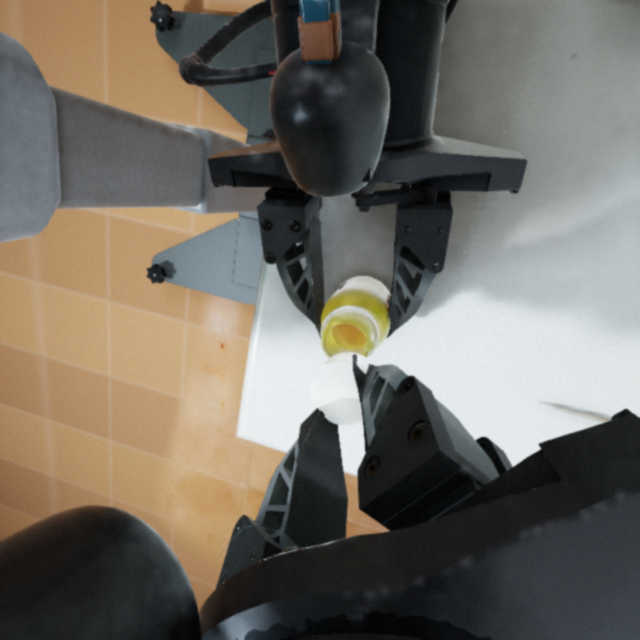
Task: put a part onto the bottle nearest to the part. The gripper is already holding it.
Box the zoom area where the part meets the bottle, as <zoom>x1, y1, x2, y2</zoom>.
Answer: <zoom>220, 280, 420, 480</zoom>
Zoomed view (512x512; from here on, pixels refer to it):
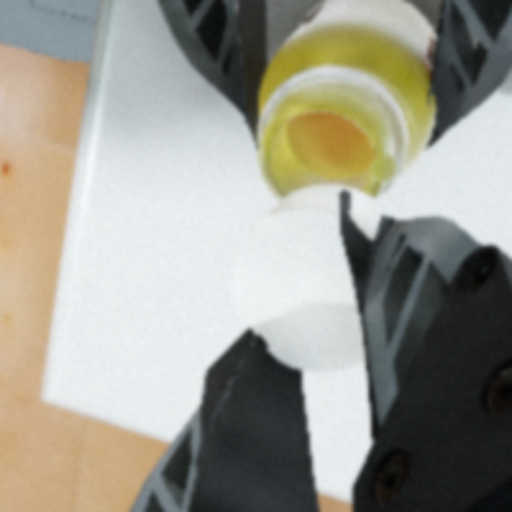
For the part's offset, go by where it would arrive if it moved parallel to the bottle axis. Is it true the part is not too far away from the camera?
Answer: No
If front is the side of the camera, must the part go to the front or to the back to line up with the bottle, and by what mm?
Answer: To the front, 14 mm.
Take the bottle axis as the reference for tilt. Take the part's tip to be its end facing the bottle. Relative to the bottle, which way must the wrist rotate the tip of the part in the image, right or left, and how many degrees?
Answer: Left, 7 degrees
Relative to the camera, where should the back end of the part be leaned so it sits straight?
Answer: Away from the camera
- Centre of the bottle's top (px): [325, 164]
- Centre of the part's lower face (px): [333, 263]
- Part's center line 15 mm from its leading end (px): [313, 289]
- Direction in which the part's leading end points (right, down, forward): [0.31, -0.16, 0.94]
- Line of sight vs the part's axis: 23 deg
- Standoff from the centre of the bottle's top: 11 mm
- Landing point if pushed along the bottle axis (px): [340, 239]
